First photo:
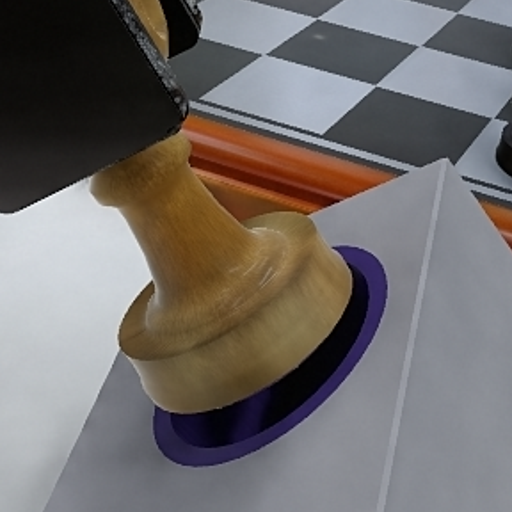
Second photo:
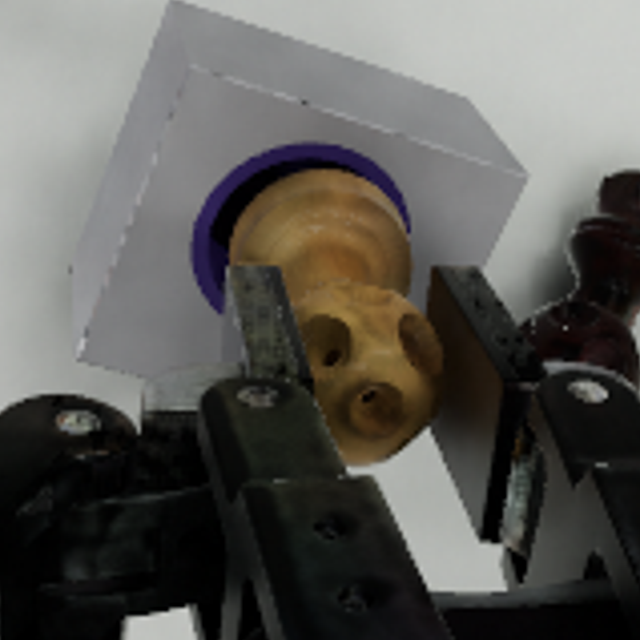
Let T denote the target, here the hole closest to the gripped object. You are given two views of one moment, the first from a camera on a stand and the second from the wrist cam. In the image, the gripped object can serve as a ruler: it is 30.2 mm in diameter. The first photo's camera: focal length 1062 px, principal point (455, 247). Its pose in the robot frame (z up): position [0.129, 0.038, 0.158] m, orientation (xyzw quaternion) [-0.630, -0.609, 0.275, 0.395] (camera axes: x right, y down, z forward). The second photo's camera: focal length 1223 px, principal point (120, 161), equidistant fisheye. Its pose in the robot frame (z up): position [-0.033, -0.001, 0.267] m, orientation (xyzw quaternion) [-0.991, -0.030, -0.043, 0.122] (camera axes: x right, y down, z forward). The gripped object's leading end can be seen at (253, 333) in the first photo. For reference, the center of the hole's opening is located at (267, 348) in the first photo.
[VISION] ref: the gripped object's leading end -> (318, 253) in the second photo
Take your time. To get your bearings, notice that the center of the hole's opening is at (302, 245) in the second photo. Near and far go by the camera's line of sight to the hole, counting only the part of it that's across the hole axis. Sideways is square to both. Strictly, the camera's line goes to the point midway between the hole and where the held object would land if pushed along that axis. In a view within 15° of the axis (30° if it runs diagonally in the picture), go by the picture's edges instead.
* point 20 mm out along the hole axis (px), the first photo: (172, 246)
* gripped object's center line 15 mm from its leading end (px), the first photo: (192, 246)
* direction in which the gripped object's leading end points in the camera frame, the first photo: [0.42, 0.77, 0.48]
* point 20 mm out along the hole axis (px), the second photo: (323, 305)
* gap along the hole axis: 4.2 mm
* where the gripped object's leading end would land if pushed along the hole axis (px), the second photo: (313, 241)
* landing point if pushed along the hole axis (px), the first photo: (272, 354)

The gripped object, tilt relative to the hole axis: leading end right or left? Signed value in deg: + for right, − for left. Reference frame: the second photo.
1

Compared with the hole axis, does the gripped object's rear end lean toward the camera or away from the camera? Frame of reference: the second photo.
toward

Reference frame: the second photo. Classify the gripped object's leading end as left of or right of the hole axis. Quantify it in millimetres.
2.1 mm right
